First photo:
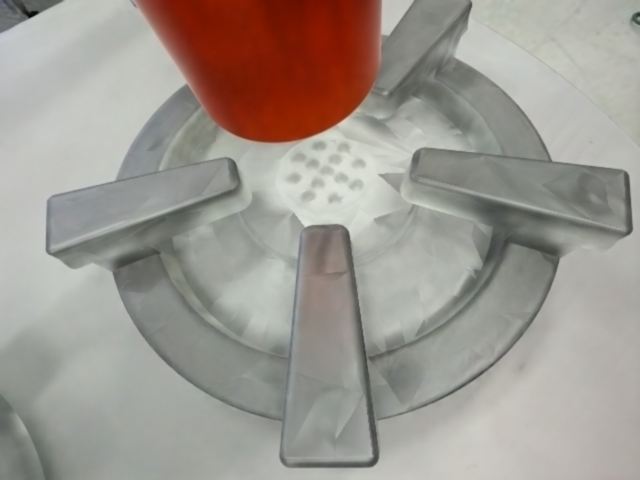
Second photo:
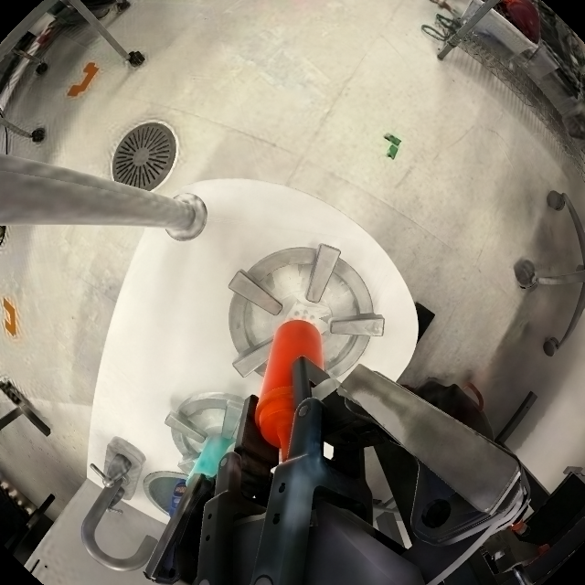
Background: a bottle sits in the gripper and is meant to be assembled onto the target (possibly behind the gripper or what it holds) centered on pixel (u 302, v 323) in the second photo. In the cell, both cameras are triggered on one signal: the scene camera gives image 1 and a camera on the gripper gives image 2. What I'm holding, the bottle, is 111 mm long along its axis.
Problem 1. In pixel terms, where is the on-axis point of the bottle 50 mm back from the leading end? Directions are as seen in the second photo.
x=296, y=379
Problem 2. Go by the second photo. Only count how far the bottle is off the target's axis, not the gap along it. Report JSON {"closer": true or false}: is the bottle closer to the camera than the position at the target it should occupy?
{"closer": false}
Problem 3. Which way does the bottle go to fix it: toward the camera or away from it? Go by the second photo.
Toward the camera, 2 mm.
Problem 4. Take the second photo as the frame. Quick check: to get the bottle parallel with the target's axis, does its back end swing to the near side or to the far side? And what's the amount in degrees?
near side, 6°
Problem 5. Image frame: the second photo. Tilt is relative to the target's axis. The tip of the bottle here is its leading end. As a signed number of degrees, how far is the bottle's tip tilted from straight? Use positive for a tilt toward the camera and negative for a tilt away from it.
+6°
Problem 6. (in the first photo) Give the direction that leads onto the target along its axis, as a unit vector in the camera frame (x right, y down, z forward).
[0.07, 0.41, 0.91]
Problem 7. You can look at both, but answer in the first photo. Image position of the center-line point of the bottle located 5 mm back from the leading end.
x=281, y=45
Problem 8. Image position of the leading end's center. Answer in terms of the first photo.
x=287, y=68
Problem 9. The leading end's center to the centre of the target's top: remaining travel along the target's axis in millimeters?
36 mm
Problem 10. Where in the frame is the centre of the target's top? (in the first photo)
x=325, y=172
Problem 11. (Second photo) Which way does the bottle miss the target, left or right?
left
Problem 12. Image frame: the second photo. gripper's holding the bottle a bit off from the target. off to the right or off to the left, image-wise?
to the left
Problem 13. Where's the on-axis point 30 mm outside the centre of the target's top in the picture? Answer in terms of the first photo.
x=317, y=87
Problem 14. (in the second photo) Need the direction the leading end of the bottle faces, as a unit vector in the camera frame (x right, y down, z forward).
[0.03, -0.29, 0.96]
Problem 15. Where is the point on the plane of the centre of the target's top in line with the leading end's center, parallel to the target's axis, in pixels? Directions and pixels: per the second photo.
x=296, y=326
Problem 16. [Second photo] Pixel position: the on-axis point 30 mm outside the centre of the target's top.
x=303, y=335
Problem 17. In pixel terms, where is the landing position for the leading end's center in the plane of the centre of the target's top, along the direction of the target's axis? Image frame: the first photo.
x=306, y=175
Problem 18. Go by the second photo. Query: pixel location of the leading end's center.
x=297, y=340
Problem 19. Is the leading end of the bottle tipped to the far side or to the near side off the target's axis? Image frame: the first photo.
far side
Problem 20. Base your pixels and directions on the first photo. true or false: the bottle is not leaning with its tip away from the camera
false
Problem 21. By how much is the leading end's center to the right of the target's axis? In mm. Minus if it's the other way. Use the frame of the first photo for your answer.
-5
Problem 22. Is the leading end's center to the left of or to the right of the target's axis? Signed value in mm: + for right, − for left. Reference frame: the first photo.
-5
